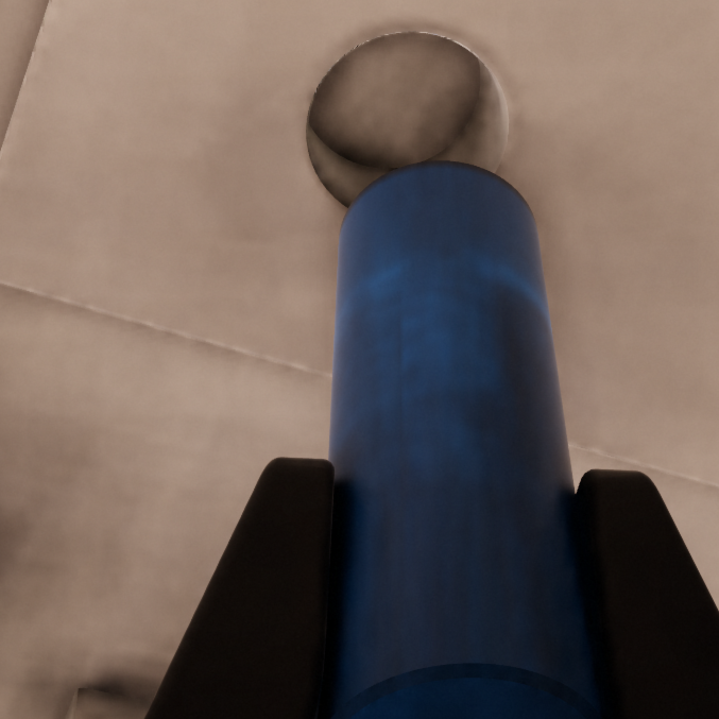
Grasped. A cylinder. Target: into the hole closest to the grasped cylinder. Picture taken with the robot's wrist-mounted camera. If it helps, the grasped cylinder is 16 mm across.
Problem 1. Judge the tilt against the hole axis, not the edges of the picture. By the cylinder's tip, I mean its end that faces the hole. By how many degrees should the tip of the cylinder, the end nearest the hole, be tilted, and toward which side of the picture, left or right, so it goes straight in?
10° to the left
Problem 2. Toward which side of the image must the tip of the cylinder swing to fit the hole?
Left
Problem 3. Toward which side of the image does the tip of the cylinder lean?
Right
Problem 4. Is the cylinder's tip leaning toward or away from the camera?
It's leaning toward the camera.
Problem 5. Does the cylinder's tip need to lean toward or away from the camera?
It needs to lean away from the camera.
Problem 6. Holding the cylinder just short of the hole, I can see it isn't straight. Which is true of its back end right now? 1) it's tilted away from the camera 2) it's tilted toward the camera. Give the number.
1
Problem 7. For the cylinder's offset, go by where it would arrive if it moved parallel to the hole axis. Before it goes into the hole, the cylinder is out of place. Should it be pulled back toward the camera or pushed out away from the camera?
Pulled back
